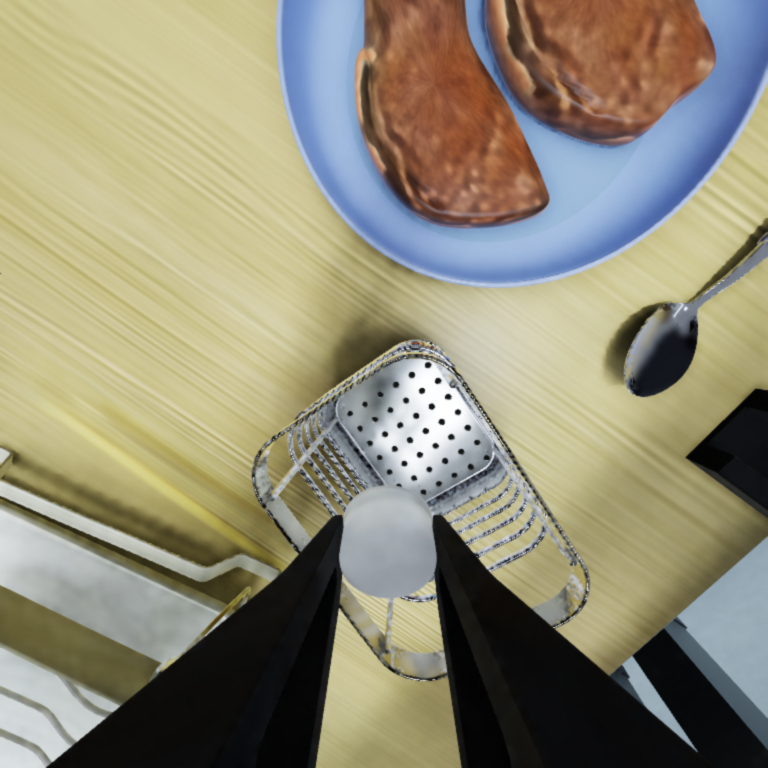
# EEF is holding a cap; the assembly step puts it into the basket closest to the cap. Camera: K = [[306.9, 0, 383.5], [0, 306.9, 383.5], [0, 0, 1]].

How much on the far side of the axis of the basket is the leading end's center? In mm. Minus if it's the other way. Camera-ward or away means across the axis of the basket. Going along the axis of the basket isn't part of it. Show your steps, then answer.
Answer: Leading end at [388, 521], basket at [415, 484]
Gap along the axis ≈ 19.6 mm
Pushed straight in, it lands at [391, 492]
Its miss has a component of 9.8 px farther from the camera
Scale that way ≈ 2.22 px/mm
Offset = 9.8 / 2.22 = 4.4 mm
Final answer: 4.4
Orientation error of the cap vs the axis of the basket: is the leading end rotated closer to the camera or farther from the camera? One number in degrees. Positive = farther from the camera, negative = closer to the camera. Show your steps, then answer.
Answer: If it were straight, the cap would be seen about 34° from end-on
It's seen about 43° from end-on
Its rear end leans 43 - 34 = 9° farther from the camera, so its leading end points closer to the camera
Final answer: -9
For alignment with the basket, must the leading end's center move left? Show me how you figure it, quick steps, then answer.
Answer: Leading end at [388, 521], basket at [415, 484]
Gap along the axis ≈ 19.6 mm
Pushed straight in, it lands at [391, 492]
Its miss has a component of 24.1 px left
Scale that way ≈ 2.41 px/mm
Offset = 24.1 / 2.41 = 10.0 mm
Final answer: no
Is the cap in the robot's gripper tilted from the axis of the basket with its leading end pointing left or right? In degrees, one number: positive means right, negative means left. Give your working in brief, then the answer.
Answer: Leading end at [388, 521]
10 mm back along its center line: [387, 544]
If it were straight, that would be at [385, 540]
The difference has a component of 2.2 px right
At about 3.09 px/mm, that's 2.2 / 3.09 = 0.7 mm
Its rear end leans asin(0.7 / 10) = 4° that way, so its leading end points left
Final answer: -4
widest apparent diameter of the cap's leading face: 88 px
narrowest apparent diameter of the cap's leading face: 70 px
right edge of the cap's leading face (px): [432, 522]
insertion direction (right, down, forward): [0.09, -0.18, 0.98]
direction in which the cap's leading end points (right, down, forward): [0.02, -0.33, 0.94]
